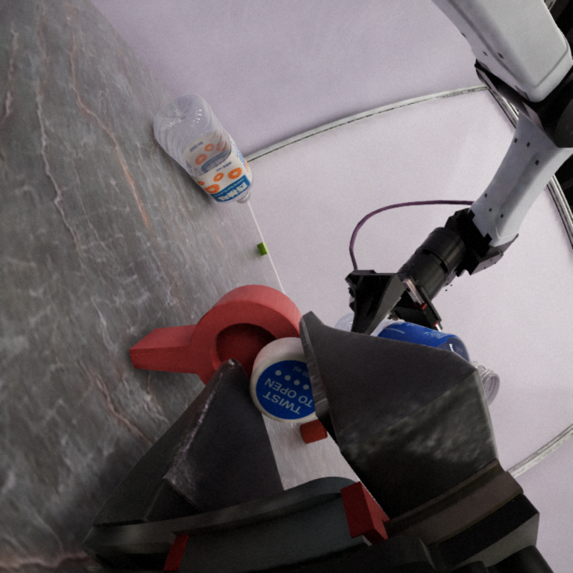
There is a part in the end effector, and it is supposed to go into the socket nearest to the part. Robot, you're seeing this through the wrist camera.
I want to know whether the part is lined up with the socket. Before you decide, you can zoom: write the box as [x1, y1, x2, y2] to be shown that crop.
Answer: [150, 240, 430, 520]
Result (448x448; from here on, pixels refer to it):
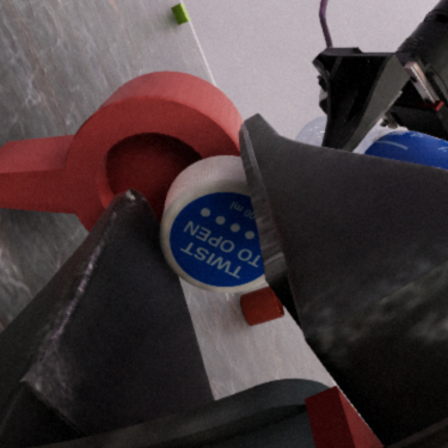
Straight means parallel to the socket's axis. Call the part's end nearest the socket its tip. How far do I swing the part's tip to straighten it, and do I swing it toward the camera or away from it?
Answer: 3.0°, toward the camera
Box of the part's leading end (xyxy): [165, 155, 285, 262]
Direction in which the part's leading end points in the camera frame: [0.02, -0.16, 0.99]
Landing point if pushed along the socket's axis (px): (226, 200)
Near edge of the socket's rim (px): (164, 134)
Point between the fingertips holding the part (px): (218, 207)
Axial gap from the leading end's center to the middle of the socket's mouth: 6 mm
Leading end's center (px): (225, 211)
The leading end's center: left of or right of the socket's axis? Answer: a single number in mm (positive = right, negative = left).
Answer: +19
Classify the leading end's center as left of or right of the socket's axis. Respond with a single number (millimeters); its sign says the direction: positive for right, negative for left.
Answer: +19
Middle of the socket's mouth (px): (154, 188)
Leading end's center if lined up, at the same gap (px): (150, 199)
